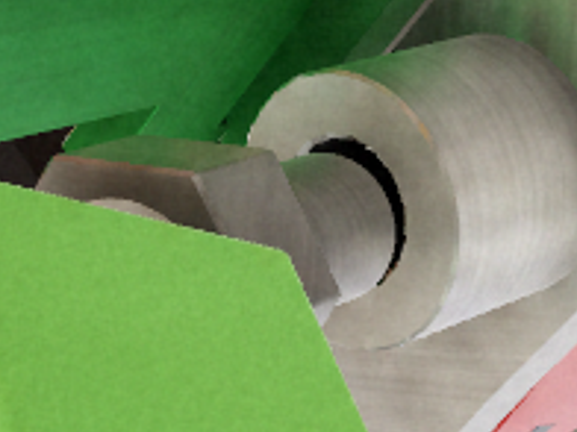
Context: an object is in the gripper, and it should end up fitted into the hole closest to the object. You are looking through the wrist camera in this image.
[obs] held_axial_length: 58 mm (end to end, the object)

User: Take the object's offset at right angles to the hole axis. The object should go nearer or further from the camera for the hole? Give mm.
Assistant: Further, 3.6 mm.
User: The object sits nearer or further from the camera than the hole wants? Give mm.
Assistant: Nearer, 3.6 mm.
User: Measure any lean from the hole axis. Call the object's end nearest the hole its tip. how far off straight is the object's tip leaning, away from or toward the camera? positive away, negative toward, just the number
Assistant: +15.1°
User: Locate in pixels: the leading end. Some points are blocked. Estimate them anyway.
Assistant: (329, 226)
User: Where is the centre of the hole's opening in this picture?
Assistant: (344, 212)
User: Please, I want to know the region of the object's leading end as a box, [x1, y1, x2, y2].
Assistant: [263, 151, 398, 299]
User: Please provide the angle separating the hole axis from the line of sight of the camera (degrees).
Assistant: 44.1
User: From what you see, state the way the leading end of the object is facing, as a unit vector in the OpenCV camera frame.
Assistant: [0.37, -0.18, 0.91]
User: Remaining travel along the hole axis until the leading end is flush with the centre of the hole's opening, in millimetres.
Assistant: 5.4 mm
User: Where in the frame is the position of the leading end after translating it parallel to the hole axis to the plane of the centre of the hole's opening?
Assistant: (383, 210)
